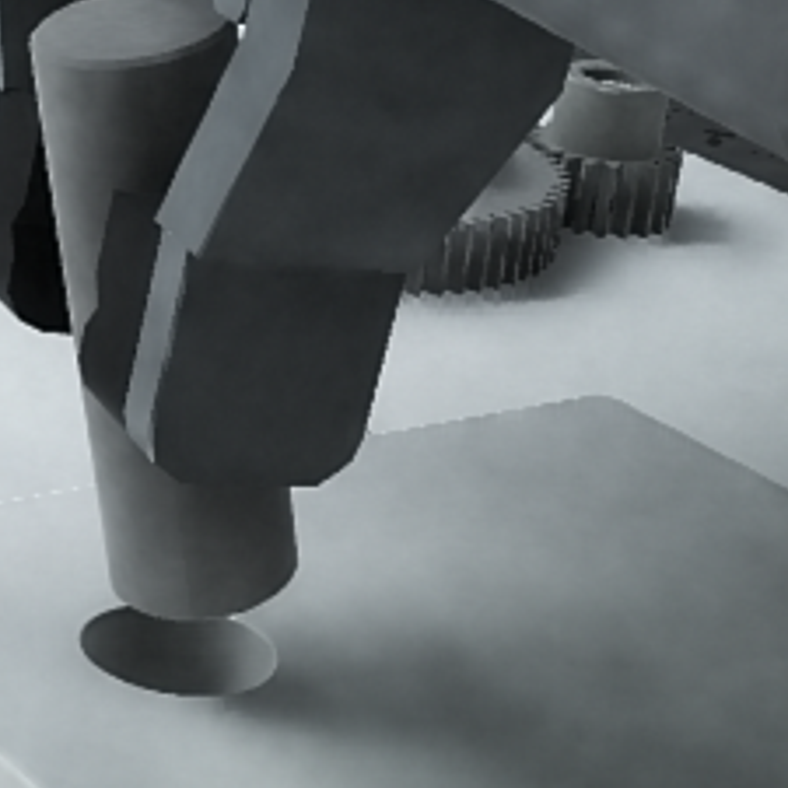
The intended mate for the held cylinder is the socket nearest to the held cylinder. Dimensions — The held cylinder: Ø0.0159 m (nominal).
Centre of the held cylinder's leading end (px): (204, 572)
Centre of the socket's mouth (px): (178, 647)
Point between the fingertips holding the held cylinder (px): (127, 386)
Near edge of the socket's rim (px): (172, 693)
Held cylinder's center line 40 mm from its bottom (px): (146, 135)
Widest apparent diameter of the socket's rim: 195 px
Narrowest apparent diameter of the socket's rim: 88 px
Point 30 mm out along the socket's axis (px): (221, 323)
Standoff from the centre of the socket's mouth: 8.9 mm
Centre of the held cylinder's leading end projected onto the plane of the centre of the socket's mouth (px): (191, 666)
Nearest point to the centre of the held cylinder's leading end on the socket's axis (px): (190, 554)
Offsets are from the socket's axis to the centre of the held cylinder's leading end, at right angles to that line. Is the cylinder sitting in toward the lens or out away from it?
in
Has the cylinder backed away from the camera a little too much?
No
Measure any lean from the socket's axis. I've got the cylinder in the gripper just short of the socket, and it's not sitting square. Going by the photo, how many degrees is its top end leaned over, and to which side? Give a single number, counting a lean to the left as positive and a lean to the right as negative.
13°
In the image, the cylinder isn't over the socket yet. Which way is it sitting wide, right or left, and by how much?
Right, 1.3 mm
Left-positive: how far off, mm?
-1.3 mm
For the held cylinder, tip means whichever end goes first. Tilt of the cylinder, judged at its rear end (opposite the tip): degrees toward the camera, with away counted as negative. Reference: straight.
7°
